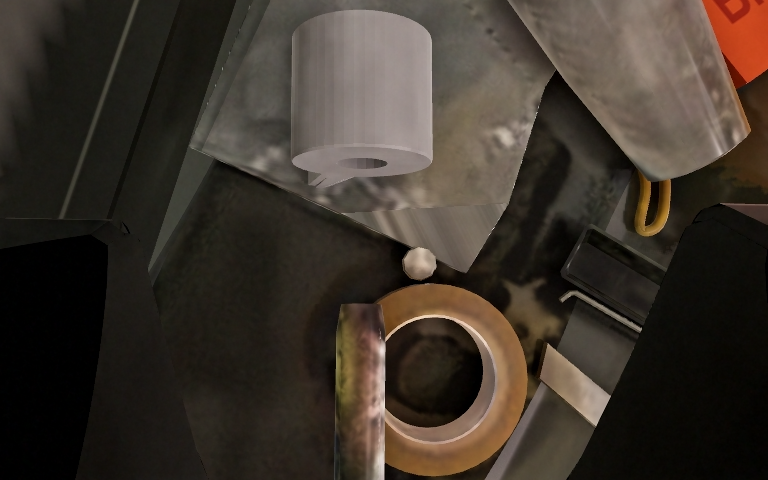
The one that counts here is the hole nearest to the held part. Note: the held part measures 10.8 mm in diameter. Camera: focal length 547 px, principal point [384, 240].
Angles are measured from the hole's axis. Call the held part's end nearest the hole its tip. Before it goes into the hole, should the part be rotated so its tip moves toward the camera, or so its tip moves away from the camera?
It should be rotated so its tip moves toward the camera.
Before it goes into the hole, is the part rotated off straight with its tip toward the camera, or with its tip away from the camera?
It's rotated with its tip away from the camera.
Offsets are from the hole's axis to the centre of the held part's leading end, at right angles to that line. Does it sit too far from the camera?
No.
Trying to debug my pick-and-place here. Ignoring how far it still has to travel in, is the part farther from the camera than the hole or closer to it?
Closer
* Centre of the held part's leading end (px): [361, 304]
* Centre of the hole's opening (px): [361, 163]
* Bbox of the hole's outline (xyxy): [336, 157, 387, 168]
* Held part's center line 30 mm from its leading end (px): [359, 446]
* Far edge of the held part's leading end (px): [361, 305]
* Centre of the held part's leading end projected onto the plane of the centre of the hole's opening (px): [361, 161]
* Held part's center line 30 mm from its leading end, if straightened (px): [361, 443]
